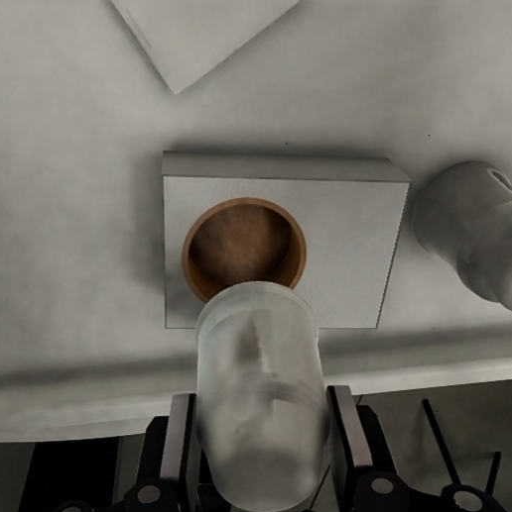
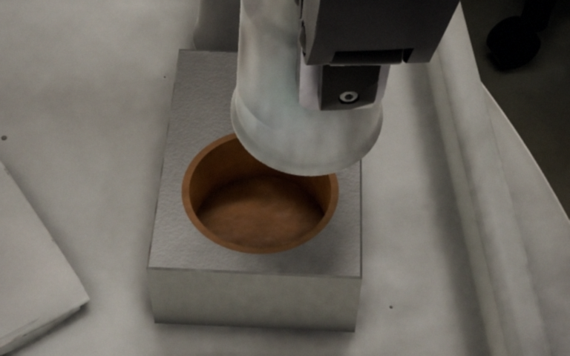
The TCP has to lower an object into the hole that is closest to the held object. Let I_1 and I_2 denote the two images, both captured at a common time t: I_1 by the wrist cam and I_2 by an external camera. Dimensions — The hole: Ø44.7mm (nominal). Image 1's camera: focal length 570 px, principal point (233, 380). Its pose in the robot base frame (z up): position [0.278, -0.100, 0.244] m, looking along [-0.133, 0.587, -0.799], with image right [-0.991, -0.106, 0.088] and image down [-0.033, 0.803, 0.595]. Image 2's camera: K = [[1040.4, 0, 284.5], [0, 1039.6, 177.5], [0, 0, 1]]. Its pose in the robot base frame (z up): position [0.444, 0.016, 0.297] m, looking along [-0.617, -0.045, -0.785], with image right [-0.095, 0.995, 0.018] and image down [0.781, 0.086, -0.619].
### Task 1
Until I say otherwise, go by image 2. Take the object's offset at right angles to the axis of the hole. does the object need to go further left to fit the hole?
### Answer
yes
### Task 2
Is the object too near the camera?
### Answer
No
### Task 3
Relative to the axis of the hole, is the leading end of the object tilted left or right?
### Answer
left
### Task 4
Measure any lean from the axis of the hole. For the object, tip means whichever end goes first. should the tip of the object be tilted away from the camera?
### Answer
no
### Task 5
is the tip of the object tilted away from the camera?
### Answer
yes
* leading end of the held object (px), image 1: (256, 334)
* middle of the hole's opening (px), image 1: (244, 259)
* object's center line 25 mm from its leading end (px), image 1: (259, 376)
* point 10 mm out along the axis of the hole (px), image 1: (247, 270)
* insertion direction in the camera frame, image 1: [-0.09, -0.60, 0.80]
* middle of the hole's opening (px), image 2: (260, 188)
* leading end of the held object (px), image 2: (306, 114)
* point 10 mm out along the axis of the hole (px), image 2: (260, 168)
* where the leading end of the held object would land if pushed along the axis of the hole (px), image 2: (302, 186)
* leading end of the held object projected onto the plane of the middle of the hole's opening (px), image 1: (246, 290)
